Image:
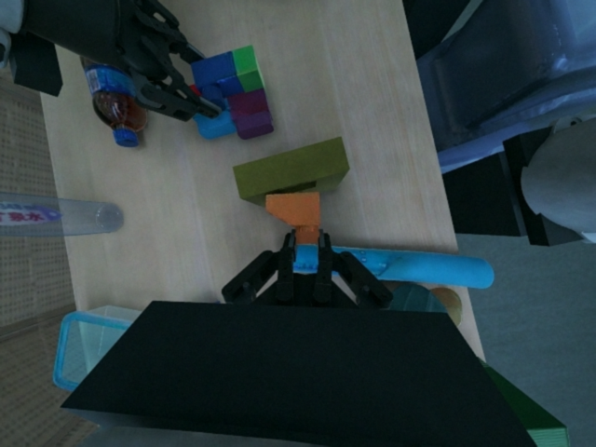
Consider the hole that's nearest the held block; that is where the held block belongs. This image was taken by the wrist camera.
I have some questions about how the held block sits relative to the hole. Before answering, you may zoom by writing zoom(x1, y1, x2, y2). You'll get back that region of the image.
zoom(190, 140, 320, 270)
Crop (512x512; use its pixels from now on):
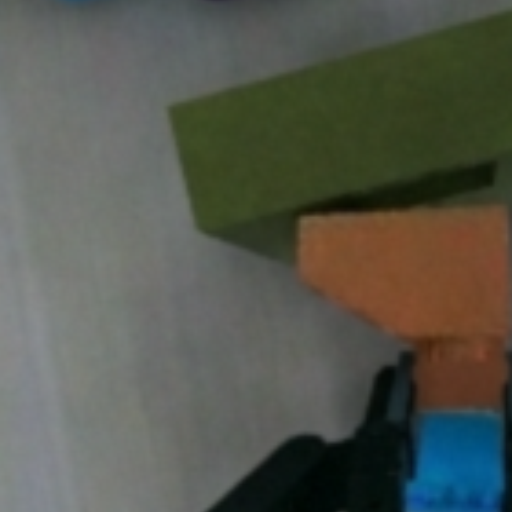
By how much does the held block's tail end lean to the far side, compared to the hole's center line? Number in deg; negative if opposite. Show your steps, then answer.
If it were straight, the held block would be seen about 80° from end-on
It's seen about 73° from end-on
Its tail end leans 80 - 73 = 7° to the near side, so its leading end points to the far side
Answer: -7
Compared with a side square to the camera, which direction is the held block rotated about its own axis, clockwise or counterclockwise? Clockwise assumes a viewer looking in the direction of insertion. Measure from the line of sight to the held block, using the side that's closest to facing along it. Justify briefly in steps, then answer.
Across its leading end, its midline runs from (310, 230) to (505, 219)
Square to the camera, that would run from (308, 227) to (504, 222)
So it's rolled about 6° counterclockwise
Answer: counterclockwise
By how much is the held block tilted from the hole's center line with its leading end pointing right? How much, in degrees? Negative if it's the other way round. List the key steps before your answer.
Leading end at (406, 225)
30 mm back along its center line: (409, 320)
If it were straight, that would be at (430, 318)
The difference has a component of 20.3 px left
At about 3.26 px/mm, that's 20.3 / 3.26 = 6.2 mm
Its tail end leans asin(6.2 / 30) = 12° that way, so its leading end points right
Answer: 12
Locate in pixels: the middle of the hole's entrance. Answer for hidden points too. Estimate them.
(398, 199)
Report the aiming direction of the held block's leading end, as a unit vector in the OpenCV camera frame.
[-0.03, -0.99, 0.15]
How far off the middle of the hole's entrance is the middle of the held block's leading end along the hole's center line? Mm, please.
10.8 mm
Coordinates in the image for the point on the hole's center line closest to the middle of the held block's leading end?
(406, 231)
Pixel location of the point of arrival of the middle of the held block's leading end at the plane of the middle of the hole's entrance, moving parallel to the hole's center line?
(398, 191)
